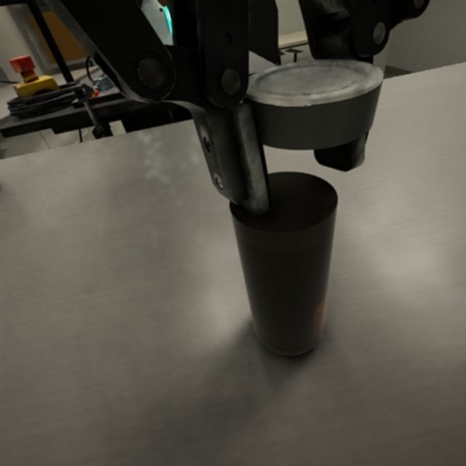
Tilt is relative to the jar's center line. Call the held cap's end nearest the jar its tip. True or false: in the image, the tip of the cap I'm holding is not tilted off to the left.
False
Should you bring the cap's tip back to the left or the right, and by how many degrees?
The right, 2°
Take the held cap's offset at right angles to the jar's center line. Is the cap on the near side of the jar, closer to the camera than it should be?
No
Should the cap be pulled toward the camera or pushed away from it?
pulled
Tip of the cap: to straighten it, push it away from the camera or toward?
Toward
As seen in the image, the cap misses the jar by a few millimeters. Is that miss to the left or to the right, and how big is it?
To the right, 9 mm
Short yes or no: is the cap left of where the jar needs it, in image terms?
No
